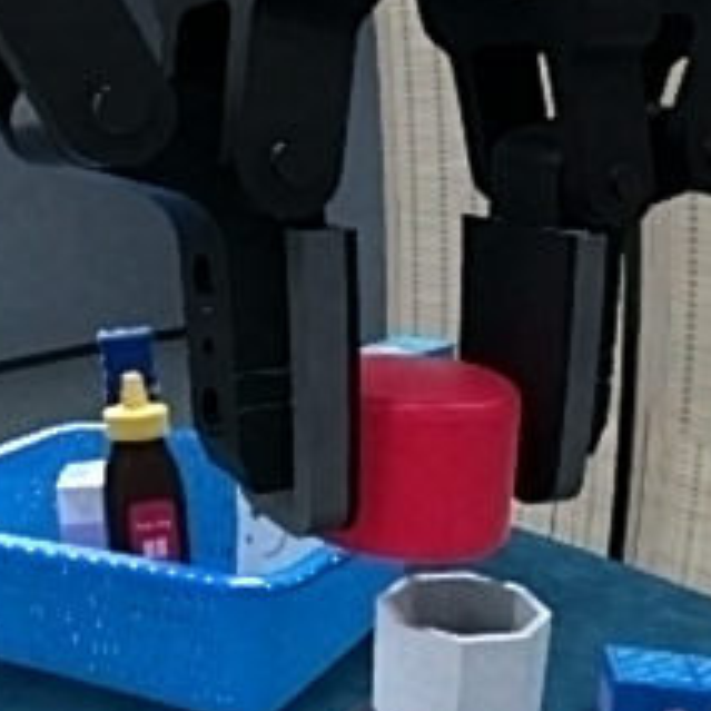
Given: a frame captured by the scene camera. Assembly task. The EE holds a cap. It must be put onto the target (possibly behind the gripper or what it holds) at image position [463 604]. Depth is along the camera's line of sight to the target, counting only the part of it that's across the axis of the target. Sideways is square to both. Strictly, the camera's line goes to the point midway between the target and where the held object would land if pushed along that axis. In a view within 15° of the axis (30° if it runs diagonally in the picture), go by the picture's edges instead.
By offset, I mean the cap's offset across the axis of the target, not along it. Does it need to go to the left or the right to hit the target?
right
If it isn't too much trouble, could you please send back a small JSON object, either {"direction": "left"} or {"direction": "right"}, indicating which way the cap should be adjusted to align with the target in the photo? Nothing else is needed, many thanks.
{"direction": "right"}
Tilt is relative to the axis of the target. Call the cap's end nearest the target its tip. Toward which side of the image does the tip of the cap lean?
Left
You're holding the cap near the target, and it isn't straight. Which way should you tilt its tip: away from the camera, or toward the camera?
toward
